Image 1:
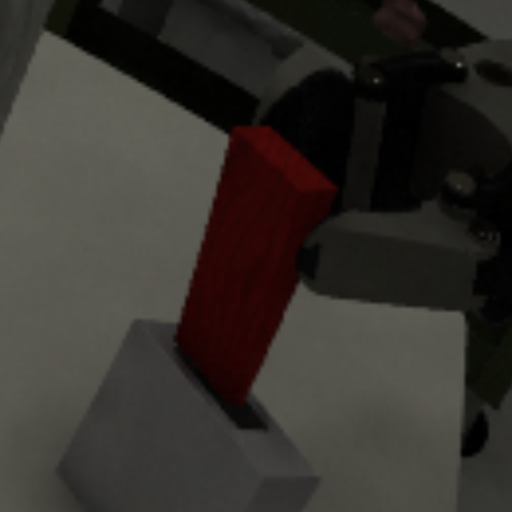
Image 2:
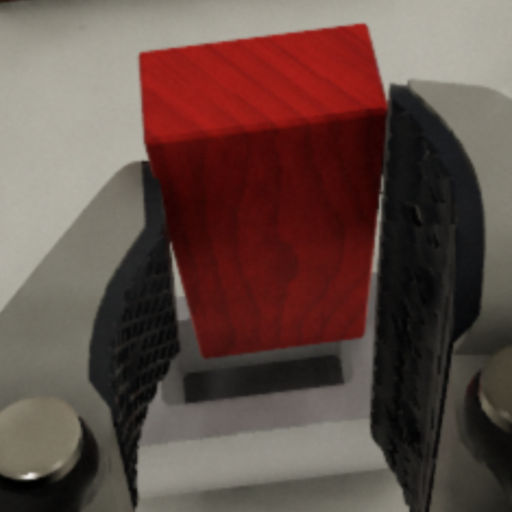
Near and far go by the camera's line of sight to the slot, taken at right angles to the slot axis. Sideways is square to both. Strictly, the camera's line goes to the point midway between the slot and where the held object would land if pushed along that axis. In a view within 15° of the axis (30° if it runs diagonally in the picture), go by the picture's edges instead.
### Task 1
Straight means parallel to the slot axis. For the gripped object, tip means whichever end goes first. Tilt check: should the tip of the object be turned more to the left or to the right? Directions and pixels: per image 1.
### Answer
left

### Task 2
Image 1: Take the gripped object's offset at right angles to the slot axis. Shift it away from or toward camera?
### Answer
Toward

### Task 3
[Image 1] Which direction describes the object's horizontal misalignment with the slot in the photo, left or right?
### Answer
Left

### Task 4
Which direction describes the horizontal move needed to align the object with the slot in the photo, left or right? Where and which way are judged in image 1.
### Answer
Right

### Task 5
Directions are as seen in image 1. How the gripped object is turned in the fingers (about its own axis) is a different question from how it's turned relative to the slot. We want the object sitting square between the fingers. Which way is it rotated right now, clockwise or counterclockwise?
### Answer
Right now it's rotated counterclockwise, by 6°.

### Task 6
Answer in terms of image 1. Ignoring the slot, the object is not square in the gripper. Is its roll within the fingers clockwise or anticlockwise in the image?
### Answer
Anticlockwise

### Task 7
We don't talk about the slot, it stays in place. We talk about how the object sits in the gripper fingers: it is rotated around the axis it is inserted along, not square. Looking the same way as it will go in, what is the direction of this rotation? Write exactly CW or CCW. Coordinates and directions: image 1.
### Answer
CCW
